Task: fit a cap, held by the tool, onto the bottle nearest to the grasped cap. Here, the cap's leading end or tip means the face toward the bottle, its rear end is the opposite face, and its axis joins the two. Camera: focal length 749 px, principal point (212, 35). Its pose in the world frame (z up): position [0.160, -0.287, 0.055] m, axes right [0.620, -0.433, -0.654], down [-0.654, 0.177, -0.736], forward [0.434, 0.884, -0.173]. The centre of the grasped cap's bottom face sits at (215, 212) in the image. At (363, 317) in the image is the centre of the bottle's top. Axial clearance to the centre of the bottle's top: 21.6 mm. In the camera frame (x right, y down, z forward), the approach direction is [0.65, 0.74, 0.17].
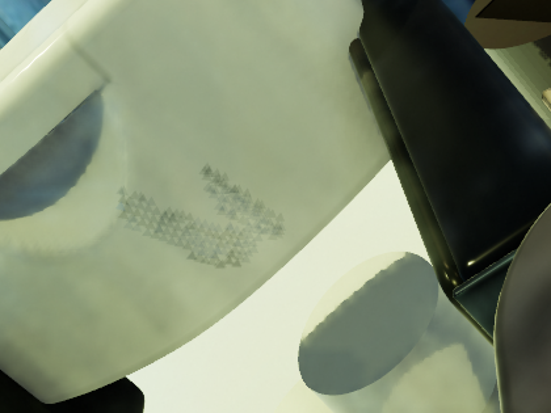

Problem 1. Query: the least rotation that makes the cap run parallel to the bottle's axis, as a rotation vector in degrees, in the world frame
[-2, 4, 0]
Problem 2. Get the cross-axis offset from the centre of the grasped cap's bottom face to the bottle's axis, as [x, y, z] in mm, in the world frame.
[5.2, 4.2, 0.0]
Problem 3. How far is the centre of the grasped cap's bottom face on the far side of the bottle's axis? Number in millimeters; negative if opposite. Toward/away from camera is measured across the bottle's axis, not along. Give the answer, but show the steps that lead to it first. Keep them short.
Leading end at (215, 212), bottle at (363, 317)
Gap along the axis ≈ 21.6 mm
Pushed straight on, it lands at (361, 367)
Its miss has a component of 33.2 px nearer to the camera
Scale that way ≈ 5.92 px/mm
Offset = 33.2 / 5.92 = 5.6 mm
Final answer: -5.6
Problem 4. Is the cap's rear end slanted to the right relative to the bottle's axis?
No
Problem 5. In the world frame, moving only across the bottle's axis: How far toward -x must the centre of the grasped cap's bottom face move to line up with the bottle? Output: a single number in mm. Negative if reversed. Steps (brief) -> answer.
Move to the right ≈ 3.6 mm, along [0.95, -0.32, 0.00]
Move further from the camera ≈ 5.6 mm, along [0.32, 0.95, 0.00]
x: 3.6 × 0.95 + 5.6 × 0.32 = 5.2 mm
Final answer: -5.2
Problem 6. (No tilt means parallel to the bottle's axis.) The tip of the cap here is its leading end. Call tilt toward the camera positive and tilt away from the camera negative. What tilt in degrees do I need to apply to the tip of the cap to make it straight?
+3°
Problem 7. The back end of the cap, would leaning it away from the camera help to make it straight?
Yes
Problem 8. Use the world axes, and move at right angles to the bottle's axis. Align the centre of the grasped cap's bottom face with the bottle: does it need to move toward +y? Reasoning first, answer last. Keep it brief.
Move to the right ≈ 3.6 mm, along [0.95, -0.32, 0.00]
Move further from the camera ≈ 5.6 mm, along [0.32, 0.95, 0.00]
y: 3.6 × -0.32 + 5.6 × 0.95 = 4.2 mm
Final answer: Yes
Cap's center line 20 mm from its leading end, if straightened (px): (66, 54)
